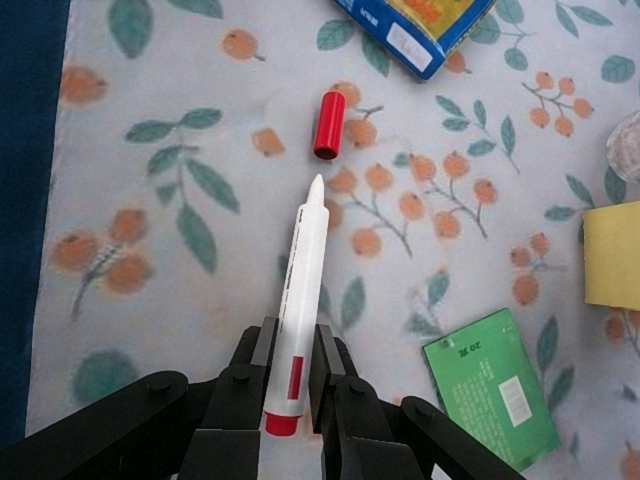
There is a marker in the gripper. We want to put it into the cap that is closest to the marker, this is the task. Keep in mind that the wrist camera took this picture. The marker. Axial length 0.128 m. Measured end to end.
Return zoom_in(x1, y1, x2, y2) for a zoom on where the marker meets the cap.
zoom_in(280, 130, 380, 230)
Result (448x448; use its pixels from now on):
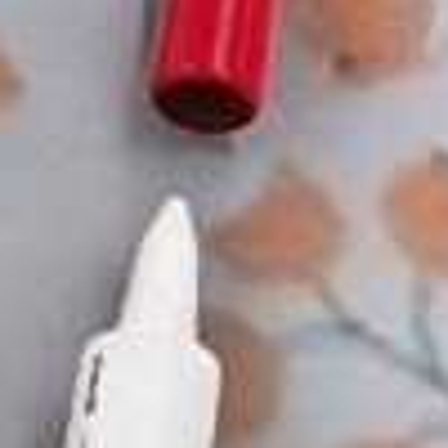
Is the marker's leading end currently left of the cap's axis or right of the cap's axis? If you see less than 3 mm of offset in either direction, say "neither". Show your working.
Leading end at (176, 203), cap at (203, 107)
Gap along the axis ≈ 13.4 mm
Pushed straight in, it lands at (190, 114)
Its miss has a component of 11.7 px left
Scale that way ≈ 7.18 px/mm
Offset = 11.7 / 7.18 = 1.6 mm
Answer: neither
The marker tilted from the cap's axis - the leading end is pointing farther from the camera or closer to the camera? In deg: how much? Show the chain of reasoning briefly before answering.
If it were straight, the marker would be seen about 66° from end-on
It's seen about 51° from end-on
Its back end leans 66 - 51 = 15° closer to the camera, so its leading end points farther from the camera
Answer: 15 degrees farther
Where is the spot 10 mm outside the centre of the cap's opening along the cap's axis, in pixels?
(192, 175)
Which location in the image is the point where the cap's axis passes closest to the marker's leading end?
(188, 198)
